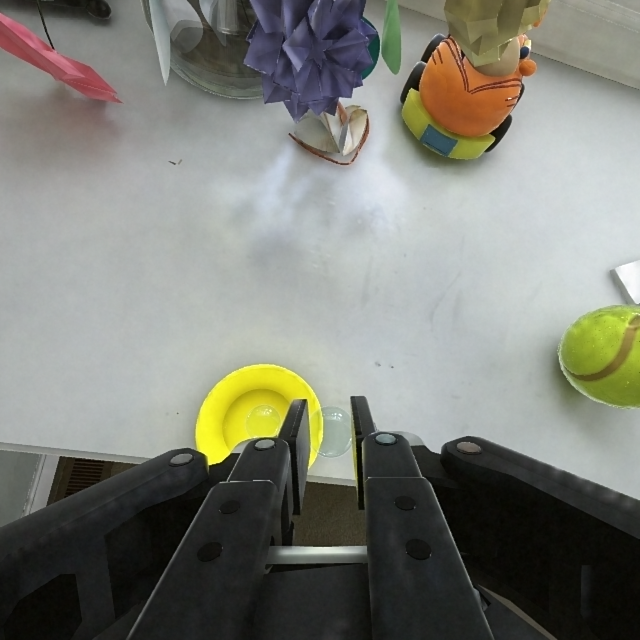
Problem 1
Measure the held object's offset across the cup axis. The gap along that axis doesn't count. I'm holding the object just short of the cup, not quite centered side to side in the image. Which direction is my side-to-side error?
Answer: Rightward.
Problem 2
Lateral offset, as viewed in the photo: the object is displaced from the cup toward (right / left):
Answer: Right
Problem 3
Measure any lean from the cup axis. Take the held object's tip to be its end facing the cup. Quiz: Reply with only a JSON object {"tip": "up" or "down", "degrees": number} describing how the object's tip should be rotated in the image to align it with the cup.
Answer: {"tip": "down", "degrees": 7}
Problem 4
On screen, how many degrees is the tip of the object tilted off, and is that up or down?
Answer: 7°, up
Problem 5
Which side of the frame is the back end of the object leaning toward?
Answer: Left
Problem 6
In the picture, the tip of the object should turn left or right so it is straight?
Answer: left
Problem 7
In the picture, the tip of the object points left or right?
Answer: right
